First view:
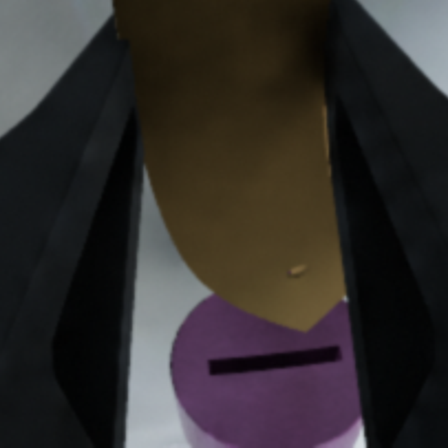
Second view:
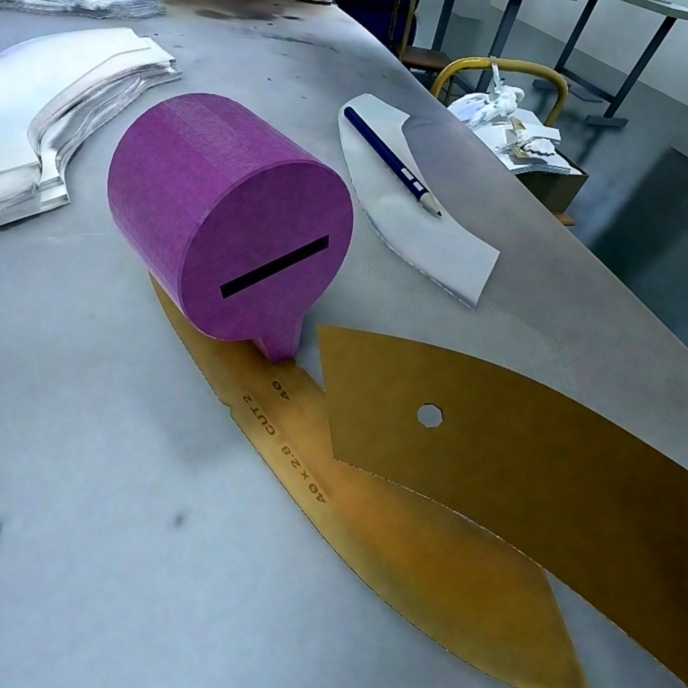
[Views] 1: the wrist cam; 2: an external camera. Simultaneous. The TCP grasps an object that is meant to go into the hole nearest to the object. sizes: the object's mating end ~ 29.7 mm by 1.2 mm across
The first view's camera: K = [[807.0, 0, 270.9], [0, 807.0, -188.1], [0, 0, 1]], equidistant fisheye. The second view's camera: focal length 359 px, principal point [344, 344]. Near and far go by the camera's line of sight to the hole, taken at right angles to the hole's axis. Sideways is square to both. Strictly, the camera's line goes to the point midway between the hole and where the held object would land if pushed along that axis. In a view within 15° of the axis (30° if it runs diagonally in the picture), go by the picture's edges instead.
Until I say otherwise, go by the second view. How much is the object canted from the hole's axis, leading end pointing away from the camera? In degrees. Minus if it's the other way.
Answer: -1.2
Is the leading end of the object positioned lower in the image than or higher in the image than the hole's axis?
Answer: lower
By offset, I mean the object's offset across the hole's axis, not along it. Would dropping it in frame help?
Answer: No
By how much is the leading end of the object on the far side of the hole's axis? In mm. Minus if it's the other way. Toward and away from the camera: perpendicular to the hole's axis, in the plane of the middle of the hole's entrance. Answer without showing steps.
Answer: -4.6
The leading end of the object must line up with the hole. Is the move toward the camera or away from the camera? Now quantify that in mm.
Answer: away, 4.6 mm
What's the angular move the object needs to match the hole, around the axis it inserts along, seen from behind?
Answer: 11.2 degrees clockwise
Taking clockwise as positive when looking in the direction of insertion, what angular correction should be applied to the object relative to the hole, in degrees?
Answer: 11.2°
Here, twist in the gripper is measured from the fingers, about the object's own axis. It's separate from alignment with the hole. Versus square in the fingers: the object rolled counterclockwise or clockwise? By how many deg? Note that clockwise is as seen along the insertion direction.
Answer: counterclockwise, 16.5°
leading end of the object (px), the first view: [304, 330]
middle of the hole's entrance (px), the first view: [275, 361]
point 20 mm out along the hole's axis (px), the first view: [278, 329]
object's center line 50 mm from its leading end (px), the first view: [316, 212]
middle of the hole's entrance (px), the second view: [279, 264]
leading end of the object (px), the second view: [316, 324]
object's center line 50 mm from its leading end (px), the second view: [504, 511]
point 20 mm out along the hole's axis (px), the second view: [329, 312]
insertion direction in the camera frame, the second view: [-0.66, -0.65, 0.39]
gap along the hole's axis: 22.2 mm
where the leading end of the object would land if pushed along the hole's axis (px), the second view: [259, 267]
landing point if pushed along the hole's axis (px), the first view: [299, 365]
